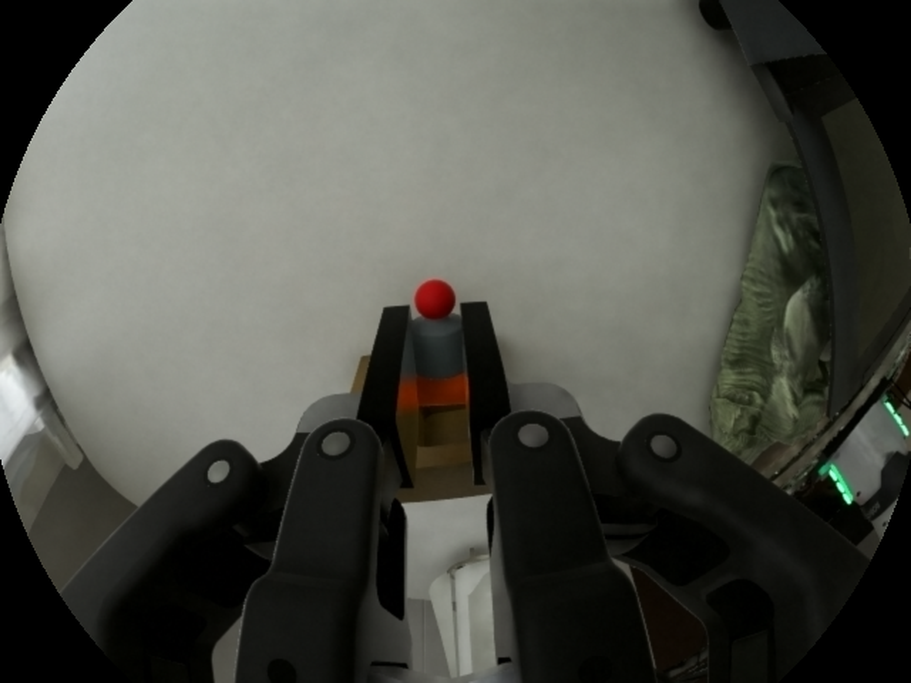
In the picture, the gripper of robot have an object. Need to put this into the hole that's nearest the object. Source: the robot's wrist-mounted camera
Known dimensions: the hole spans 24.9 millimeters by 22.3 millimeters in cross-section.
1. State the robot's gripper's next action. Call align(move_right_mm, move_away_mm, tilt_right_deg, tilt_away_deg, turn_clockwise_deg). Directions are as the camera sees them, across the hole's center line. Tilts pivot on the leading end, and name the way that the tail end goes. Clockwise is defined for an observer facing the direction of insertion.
align(-0.7, 5.3, -8, -5, 0)

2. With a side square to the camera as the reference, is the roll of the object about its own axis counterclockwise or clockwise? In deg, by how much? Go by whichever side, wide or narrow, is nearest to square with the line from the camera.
clockwise, 4.1°
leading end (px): (442, 387)
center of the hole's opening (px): (448, 413)
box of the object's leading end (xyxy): [412, 368, 472, 410]
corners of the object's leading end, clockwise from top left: (417, 371), (468, 368), (472, 406), (412, 410)
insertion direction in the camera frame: [0.18, 0.81, 0.56]
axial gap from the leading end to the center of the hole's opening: 16.1 mm
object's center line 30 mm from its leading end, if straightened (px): (415, 291)
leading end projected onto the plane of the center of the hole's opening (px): (453, 424)
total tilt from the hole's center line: 9.8°
